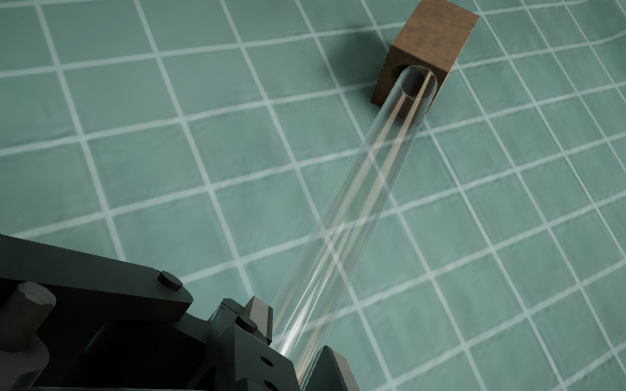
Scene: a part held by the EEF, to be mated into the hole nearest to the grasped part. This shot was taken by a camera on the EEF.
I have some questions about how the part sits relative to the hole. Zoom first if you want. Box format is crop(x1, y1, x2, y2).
crop(320, 0, 520, 200)
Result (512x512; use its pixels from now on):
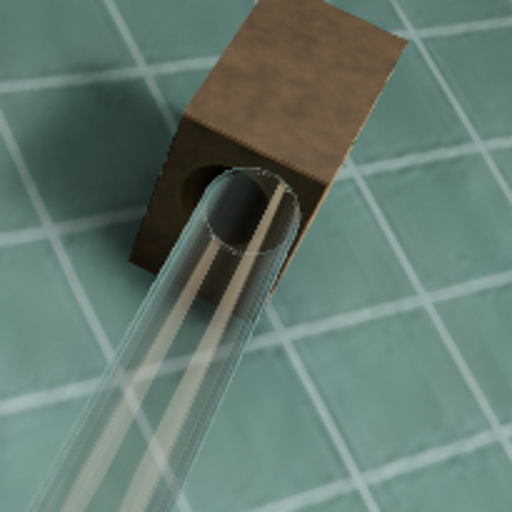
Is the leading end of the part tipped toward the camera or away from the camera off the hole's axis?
Away
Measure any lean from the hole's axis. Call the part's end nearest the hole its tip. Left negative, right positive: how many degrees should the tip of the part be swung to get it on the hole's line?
2°
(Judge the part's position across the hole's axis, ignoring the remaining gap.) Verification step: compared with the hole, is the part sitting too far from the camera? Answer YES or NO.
NO
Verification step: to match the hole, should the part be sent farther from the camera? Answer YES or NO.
YES
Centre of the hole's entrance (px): (225, 205)
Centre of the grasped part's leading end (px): (250, 212)
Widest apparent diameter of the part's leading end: 100 px
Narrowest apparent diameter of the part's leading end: 89 px
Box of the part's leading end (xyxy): [202, 166, 300, 256]
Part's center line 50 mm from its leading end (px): (183, 345)
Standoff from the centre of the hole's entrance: 14.4 mm
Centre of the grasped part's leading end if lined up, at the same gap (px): (199, 247)
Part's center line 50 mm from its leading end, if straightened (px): (150, 381)
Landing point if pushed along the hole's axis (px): (276, 169)
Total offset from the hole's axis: 16.3 mm
